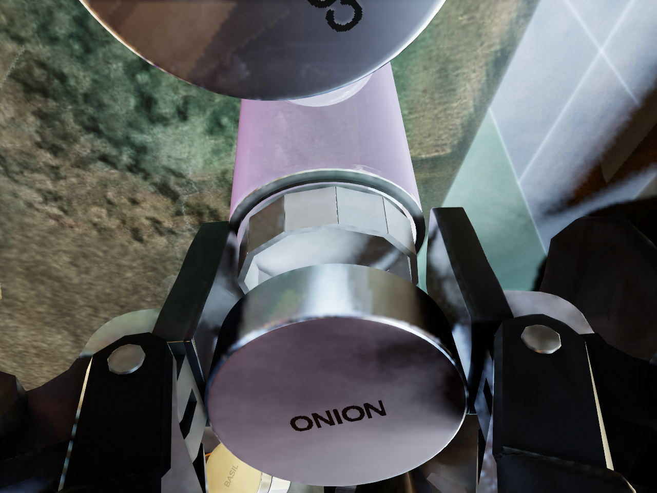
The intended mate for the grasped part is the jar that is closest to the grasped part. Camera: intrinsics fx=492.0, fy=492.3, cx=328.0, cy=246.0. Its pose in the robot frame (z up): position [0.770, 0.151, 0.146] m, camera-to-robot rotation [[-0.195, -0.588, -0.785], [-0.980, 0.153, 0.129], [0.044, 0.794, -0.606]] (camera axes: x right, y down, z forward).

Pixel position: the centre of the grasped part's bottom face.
(335, 357)

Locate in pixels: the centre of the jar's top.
(328, 282)

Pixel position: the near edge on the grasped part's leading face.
(330, 262)

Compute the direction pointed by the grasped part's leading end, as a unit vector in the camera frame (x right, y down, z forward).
[-0.01, -0.55, 0.83]

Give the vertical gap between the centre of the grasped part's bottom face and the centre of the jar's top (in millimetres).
17.1 mm

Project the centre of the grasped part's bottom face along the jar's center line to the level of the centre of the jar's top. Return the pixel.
(330, 280)

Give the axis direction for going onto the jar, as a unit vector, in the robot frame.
[0.00, 0.00, -1.00]

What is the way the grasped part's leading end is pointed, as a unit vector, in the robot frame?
[-0.33, 0.03, -0.94]

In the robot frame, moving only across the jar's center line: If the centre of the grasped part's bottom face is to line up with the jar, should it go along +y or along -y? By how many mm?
+y, 0.4 mm

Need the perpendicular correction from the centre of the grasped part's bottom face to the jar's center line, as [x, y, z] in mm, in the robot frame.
[-0.3, 0.4, 0.0]

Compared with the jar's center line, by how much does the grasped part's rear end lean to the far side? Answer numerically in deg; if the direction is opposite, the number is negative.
-19

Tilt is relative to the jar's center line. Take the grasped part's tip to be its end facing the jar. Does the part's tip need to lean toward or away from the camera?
It needs to lean toward the camera.

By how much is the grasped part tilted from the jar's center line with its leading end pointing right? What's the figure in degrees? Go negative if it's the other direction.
+1
